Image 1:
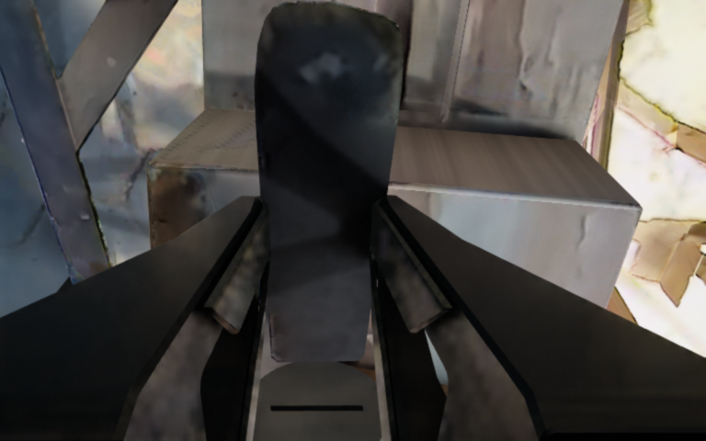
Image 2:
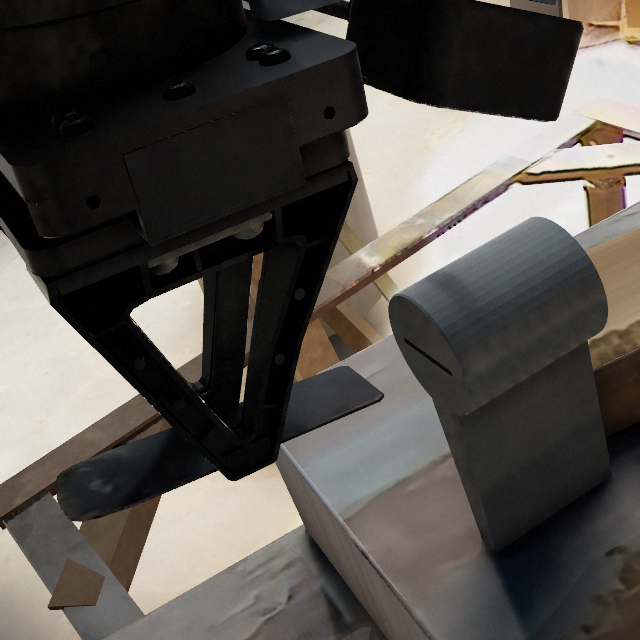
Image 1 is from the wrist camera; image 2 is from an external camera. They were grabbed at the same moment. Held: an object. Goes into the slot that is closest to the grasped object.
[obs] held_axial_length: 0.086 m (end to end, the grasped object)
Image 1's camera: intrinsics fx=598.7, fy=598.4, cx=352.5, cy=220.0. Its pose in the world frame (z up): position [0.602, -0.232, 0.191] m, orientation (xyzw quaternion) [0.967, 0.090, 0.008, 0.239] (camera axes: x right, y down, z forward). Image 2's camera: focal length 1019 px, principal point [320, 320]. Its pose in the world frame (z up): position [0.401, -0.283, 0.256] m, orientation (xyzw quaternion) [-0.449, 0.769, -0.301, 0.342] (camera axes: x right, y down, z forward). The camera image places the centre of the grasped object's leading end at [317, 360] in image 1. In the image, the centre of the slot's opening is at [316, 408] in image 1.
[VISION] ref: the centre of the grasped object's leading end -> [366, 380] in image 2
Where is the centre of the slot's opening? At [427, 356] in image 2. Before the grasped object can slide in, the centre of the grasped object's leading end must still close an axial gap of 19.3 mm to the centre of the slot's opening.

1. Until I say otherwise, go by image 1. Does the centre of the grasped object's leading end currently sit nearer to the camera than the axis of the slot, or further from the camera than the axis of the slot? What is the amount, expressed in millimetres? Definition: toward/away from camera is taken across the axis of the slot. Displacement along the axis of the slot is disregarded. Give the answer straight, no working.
4 mm nearer

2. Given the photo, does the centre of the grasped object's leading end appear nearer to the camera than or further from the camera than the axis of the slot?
nearer

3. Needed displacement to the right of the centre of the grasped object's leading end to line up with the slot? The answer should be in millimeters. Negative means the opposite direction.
0

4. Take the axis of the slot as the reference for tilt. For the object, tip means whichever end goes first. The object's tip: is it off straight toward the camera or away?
Away, by 10°.
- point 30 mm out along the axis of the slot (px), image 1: [319, 315]
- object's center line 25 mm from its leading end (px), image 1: [320, 286]
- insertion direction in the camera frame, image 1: [-0.05, 0.88, 0.46]
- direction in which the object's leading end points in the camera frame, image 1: [-0.06, 0.79, 0.62]
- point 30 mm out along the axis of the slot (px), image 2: [336, 410]
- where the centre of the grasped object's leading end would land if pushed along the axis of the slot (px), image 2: [424, 346]
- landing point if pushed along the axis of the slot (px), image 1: [315, 418]

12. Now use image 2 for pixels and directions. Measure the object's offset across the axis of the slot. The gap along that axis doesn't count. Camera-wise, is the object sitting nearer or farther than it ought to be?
nearer

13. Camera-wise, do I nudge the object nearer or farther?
farther
